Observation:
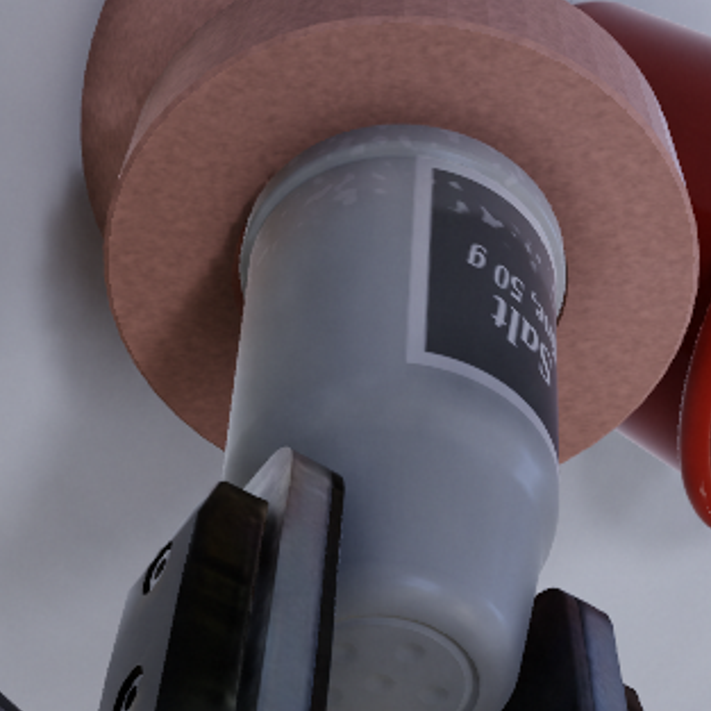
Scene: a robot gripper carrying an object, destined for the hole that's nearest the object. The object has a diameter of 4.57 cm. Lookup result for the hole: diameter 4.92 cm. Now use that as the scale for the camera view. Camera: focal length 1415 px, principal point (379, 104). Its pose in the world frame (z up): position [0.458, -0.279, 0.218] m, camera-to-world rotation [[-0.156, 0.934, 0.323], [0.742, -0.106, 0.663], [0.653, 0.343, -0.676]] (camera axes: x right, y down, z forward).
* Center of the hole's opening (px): (399, 285)
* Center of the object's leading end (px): (403, 257)
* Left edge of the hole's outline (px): (232, 282)
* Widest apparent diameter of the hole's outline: 335 px
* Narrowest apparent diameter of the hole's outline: 271 px
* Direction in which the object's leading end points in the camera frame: [0.05, -0.49, 0.87]
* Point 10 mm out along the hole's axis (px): (398, 327)
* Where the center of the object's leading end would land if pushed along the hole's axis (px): (403, 251)
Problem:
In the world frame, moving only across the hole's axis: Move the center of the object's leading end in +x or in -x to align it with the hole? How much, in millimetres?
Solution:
+x, 6.0 mm
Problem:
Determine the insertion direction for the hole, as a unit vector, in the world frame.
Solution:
[-0.18, 0.65, -0.74]
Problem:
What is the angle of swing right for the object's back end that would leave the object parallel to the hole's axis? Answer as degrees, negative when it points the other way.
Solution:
1
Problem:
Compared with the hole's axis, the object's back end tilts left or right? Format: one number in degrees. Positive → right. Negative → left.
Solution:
-1
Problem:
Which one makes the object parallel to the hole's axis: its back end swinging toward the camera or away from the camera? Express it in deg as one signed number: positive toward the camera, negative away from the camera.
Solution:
0
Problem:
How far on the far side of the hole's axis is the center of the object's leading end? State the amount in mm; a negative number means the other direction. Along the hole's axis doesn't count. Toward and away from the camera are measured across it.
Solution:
-6.1
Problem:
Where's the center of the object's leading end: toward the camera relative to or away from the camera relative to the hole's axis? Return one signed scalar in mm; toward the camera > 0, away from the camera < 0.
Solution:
6.1
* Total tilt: 1 degree
